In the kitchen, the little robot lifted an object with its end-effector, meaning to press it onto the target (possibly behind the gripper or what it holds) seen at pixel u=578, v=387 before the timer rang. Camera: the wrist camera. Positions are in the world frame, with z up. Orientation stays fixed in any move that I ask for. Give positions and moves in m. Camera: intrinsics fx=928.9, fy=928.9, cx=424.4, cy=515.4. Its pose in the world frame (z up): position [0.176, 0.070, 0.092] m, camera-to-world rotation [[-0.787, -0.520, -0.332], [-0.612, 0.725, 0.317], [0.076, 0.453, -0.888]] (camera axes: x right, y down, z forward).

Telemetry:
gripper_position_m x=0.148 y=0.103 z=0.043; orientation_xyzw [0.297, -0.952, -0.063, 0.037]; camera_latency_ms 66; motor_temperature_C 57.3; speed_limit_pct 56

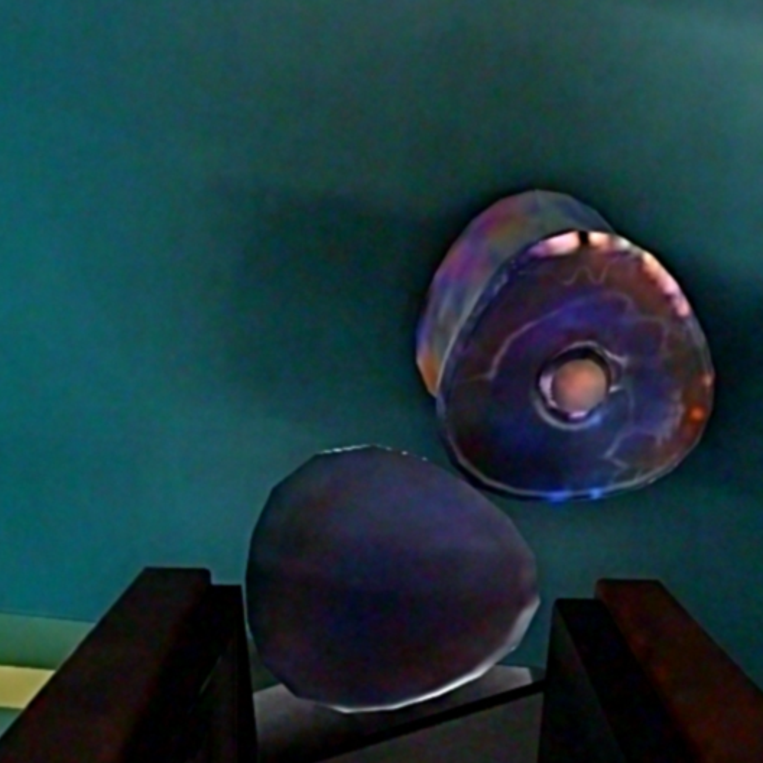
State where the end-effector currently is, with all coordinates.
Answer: x=0.148 y=0.103 z=0.043
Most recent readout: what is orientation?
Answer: [0.297, -0.952, -0.063, 0.037]
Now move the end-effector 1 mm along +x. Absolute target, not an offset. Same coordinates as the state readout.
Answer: x=0.149 y=0.103 z=0.043
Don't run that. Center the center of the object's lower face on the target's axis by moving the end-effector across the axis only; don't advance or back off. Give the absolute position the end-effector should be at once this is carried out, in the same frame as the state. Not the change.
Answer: x=0.140 y=0.087 z=0.043
